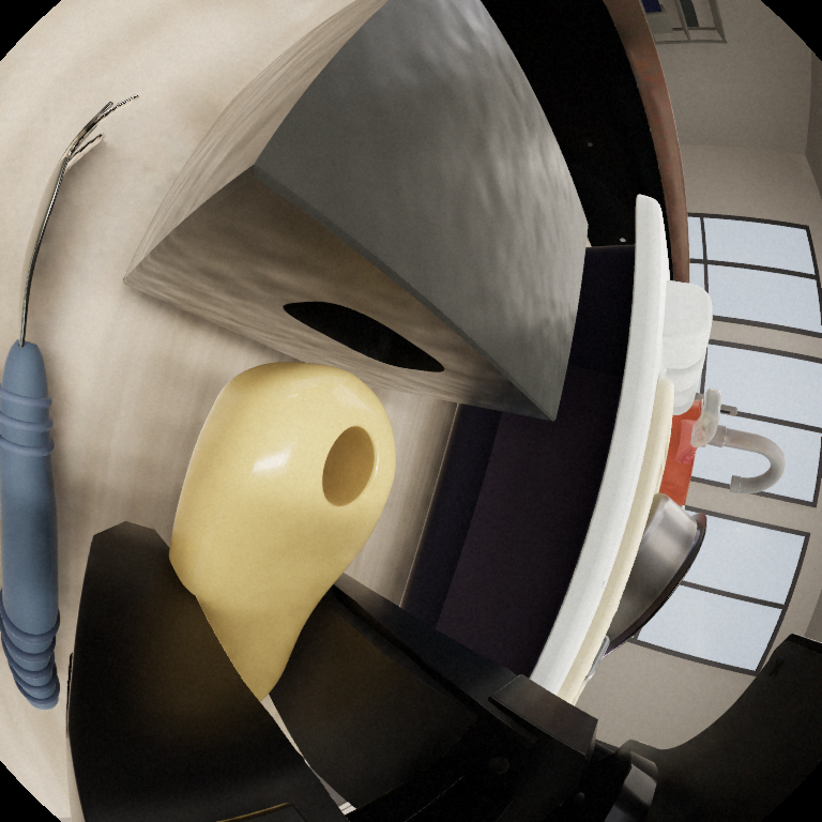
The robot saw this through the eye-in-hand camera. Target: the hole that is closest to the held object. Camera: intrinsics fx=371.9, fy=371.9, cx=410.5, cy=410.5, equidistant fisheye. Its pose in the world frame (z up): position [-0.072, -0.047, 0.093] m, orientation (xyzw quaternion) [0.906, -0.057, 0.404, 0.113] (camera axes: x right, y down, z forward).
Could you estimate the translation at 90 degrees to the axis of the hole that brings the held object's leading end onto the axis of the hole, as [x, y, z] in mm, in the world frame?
[6.4, -3.1, -4.2]

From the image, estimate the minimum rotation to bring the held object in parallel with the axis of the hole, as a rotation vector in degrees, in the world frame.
[4, -2, 9]

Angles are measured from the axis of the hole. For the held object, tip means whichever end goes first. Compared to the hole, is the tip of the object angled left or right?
Right.

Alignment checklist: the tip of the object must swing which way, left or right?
left

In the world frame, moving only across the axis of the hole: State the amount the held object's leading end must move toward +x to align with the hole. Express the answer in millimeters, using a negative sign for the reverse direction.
+6.4

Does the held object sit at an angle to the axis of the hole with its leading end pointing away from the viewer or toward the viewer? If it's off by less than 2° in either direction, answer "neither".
away

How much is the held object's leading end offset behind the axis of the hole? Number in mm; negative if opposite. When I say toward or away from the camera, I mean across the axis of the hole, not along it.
-7.7

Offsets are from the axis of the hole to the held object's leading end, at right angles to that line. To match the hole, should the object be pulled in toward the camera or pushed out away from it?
Pushed out

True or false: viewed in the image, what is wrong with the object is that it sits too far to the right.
False
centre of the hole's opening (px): [368, 341]
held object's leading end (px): [337, 373]
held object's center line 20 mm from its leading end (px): [282, 515]
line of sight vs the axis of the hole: 77°
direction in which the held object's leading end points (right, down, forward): [0.32, -0.91, 0.26]
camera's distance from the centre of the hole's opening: 5.9 cm
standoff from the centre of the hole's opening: 7.4 mm
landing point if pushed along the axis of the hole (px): [353, 322]
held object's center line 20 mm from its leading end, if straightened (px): [295, 514]
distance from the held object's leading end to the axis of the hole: 8.2 mm
